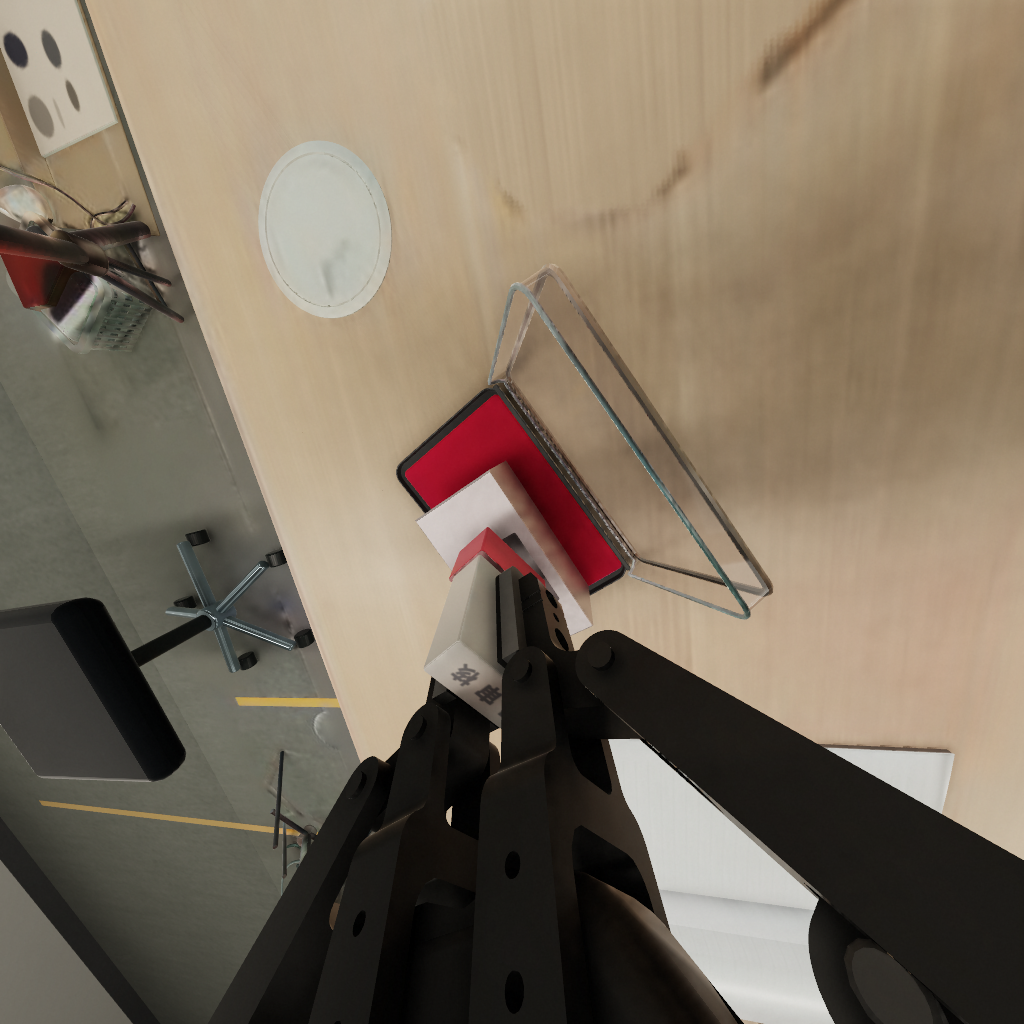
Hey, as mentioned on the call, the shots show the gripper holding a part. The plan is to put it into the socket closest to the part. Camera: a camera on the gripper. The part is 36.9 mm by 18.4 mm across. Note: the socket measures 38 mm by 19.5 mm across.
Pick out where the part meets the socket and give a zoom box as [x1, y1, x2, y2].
[360, 370, 710, 720]
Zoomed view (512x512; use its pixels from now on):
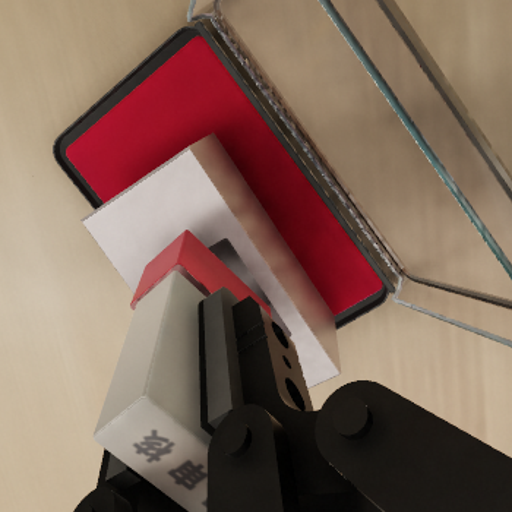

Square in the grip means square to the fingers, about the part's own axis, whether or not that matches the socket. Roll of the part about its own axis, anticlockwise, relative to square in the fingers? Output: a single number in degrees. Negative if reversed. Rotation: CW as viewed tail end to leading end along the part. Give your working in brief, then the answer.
Across its leading end, its midline runs from (165, 247) to (249, 326)
Square in the fingers, that would run from (170, 243) to (244, 329)
So it's rolled about 7° anticlockwise
=> 7

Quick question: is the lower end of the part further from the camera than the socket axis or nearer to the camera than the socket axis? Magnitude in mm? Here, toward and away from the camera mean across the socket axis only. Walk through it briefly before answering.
Leading end at (208, 288), socket at (234, 301)
Gap along the axis ≈ 4.9 mm
Pushed straight in, it lands at (211, 281)
Its miss has a component of 9.8 px nearer to the camera
Scale that way ≈ 2.86 px/mm
Offset = 9.8 / 2.86 = 3.4 mm
=> Nearer, 3.4 mm

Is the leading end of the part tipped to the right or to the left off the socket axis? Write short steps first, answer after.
Leading end at (208, 288)
50 mm back along its center line: (195, 412)
If it were straight, that would be at (159, 393)
The difference has a component of 40.2 px to the right
At about 4.96 px/mm, that's 40.2 / 4.96 = 8.1 mm
Its tail end leans asin(8.1 / 50) = 9° that way, so its leading end points to the left
=> Left

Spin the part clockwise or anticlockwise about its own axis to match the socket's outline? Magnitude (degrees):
Clockwise, 9°

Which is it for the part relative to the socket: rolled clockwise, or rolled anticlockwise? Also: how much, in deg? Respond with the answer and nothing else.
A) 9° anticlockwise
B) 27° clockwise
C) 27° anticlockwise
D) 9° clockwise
A
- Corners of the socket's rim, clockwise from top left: (176, 266), (226, 236), (293, 335), (241, 360)
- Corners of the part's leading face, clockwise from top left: (144, 266), (187, 228), (271, 308), (228, 342)
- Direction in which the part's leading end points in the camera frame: [0.03, -0.34, 0.94]
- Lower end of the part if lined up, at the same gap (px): (232, 308)
